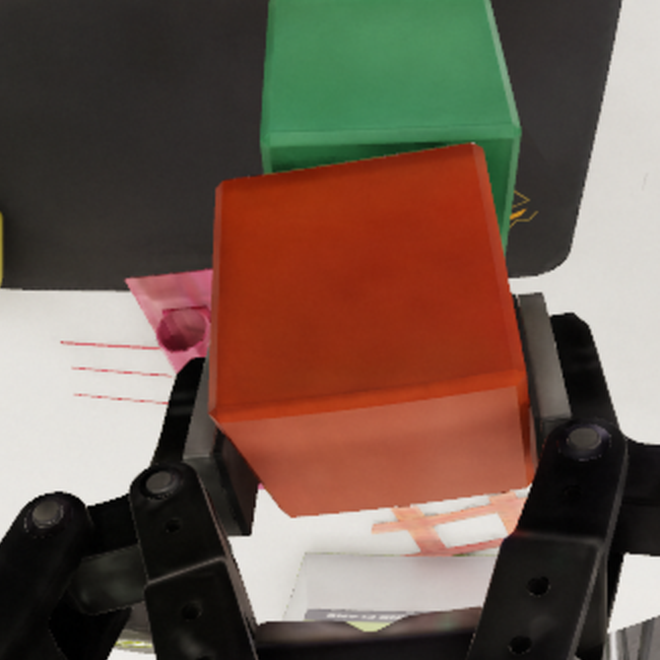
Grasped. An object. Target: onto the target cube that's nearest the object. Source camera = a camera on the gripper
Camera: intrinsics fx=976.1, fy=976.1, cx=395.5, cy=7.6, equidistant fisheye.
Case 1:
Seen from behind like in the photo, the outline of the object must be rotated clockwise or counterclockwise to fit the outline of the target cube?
clockwise
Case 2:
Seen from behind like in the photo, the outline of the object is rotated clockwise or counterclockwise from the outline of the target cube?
counterclockwise
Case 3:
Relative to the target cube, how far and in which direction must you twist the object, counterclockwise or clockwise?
Twist it 10° clockwise.
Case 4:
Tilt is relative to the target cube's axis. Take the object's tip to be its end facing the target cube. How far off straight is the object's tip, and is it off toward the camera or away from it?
5°, toward the camera
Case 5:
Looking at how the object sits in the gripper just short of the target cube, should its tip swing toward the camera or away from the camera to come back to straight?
Its tip should swing 5° away from the camera.
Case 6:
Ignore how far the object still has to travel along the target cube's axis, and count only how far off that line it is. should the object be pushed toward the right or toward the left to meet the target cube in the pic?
toward the right
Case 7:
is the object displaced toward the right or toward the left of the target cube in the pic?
toward the left
